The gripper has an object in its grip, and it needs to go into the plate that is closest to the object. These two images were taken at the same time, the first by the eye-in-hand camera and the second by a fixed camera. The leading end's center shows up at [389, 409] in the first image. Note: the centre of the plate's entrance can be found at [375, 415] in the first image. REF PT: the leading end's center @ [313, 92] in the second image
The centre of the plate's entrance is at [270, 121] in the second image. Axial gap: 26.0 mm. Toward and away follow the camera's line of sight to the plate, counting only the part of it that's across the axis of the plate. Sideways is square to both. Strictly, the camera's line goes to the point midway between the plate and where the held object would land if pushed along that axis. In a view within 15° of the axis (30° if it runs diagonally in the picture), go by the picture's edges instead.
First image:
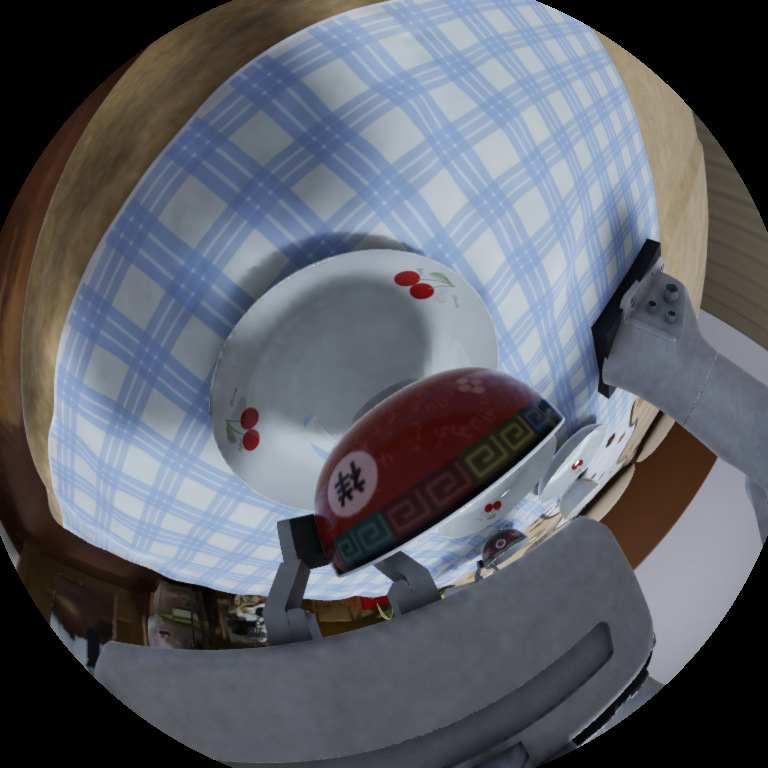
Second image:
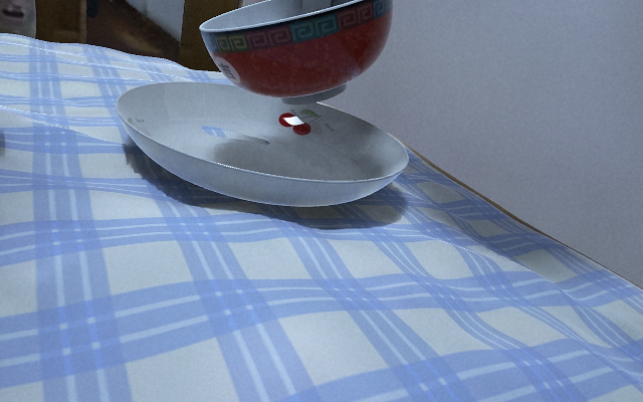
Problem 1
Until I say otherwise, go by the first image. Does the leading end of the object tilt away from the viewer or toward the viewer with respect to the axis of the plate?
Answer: Toward
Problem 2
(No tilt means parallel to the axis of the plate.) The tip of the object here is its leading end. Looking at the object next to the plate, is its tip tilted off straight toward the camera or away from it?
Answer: Its tip is tilted off toward the camera.
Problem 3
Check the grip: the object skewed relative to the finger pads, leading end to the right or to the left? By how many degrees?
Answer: Left, 12°
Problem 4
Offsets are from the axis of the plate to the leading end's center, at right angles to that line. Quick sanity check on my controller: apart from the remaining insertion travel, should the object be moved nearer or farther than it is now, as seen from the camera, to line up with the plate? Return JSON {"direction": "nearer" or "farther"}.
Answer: {"direction": "farther"}
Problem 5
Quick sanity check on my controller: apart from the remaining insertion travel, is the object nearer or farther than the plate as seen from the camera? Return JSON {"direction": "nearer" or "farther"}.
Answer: {"direction": "nearer"}
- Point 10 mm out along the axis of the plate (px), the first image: [381, 426]
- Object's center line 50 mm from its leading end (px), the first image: [450, 497]
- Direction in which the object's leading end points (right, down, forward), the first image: [-0.52, -0.73, 0.45]
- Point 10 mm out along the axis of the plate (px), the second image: [272, 107]
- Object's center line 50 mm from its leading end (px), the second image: [296, 11]
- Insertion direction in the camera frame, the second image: [-0.22, 0.89, 0.40]
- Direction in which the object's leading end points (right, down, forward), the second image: [0.20, 0.86, 0.48]
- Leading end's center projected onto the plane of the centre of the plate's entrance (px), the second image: [305, 131]
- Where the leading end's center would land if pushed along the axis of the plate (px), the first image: [370, 382]
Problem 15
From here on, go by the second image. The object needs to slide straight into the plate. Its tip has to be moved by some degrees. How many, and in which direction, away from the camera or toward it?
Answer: 5 degrees, toward the camera.
